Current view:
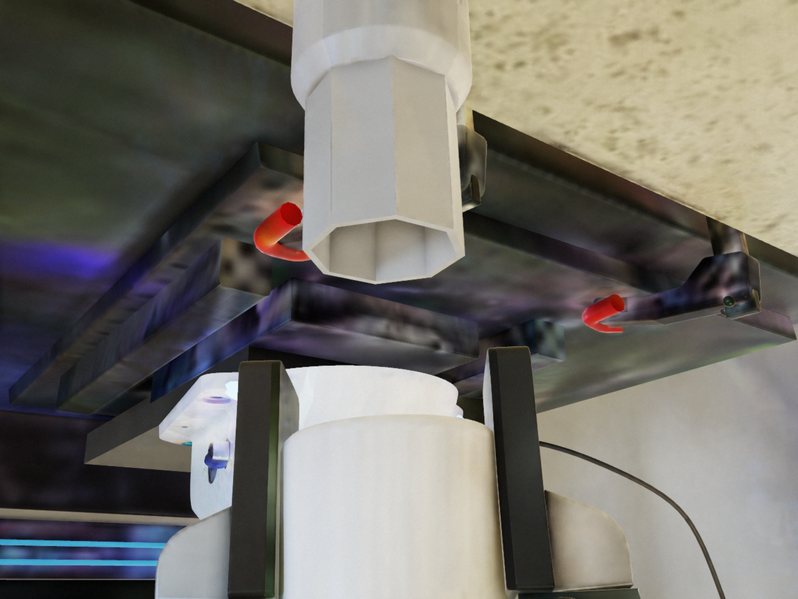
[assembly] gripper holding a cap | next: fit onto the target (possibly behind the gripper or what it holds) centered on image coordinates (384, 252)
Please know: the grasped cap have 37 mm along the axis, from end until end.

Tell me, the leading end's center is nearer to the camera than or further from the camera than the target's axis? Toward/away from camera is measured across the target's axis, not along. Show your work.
Leading end at (389,436), target at (384,252)
Gap along the axis ≈ 35.0 mm
Pushed straight on, it lands at (385,243)
Its miss has a component of 9.2 px nearer to the camera
Scale that way ≈ 2.33 px/mm
Offset = 9.2 / 2.33 = 3.9 mm
So: nearer
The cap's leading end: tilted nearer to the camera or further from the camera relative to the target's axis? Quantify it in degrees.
1 deg further
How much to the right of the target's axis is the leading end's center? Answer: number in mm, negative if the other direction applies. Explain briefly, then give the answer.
Leading end at (389,436), target at (384,252)
Gap along the axis ≈ 35.0 mm
Pushed straight on, it lands at (385,243)
Its miss has a component of 0.5 px to the right
Scale that way ≈ 5.48 px/mm
Offset = 0.5 / 5.48 = 0.1 mm
So: 0.1
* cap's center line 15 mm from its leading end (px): (393,531)
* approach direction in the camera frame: [-0.03, -0.93, 0.37]
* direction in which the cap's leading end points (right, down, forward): [-0.05, -0.92, 0.38]
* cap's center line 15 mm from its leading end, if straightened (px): (392,531)
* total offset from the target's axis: 3.9 mm
